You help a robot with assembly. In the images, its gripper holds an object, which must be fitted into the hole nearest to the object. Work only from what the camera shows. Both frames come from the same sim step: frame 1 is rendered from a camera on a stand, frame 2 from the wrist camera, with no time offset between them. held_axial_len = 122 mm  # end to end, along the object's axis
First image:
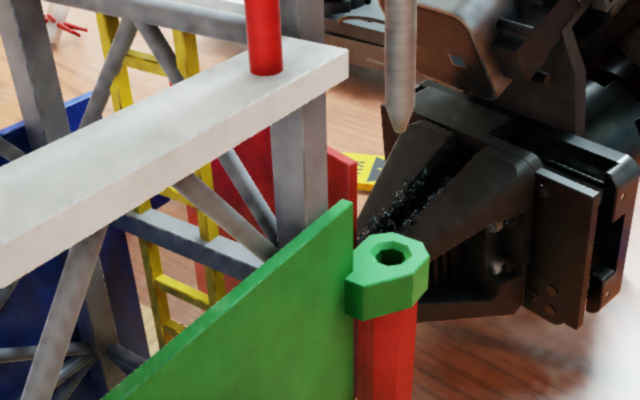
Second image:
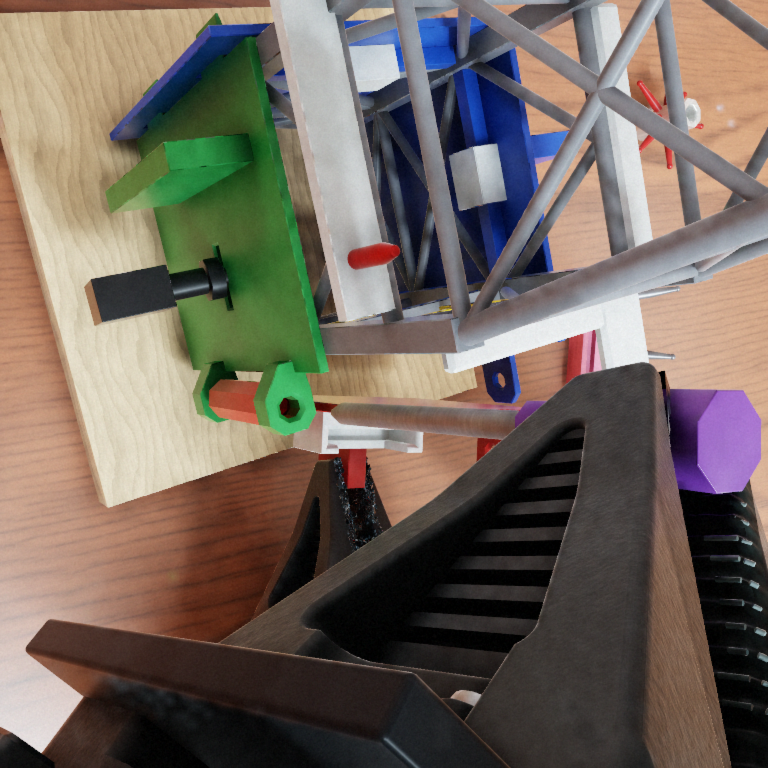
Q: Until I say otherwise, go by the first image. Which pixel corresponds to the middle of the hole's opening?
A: (390, 253)
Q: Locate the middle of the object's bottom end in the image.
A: (399, 131)
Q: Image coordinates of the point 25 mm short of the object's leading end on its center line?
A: (400, 11)
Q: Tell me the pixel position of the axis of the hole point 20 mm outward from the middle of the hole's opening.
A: (393, 177)
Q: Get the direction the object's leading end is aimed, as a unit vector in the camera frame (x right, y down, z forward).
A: [0.05, 0.85, 0.53]
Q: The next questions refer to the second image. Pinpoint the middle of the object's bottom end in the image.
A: (333, 412)
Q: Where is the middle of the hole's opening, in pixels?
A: (291, 407)
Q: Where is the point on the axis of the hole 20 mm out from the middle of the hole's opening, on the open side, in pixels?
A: (320, 410)
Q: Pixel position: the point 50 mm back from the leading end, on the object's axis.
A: (440, 420)
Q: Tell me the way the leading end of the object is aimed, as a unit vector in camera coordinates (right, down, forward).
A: [-0.53, 0.00, 0.85]
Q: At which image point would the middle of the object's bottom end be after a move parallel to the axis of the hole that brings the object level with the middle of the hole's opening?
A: (286, 406)
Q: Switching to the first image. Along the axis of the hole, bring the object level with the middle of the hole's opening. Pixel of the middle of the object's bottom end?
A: (394, 256)
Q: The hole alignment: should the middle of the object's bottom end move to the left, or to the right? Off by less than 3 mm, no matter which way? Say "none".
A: none
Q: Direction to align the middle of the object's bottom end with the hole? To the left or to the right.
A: left
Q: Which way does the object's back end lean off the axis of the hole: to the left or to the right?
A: left
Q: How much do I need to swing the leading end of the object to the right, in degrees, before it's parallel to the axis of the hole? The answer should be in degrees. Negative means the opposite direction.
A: -2
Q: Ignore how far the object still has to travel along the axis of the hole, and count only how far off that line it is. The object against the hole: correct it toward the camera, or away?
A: away
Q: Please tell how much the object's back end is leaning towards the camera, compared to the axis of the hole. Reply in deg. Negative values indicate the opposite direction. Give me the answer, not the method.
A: 0
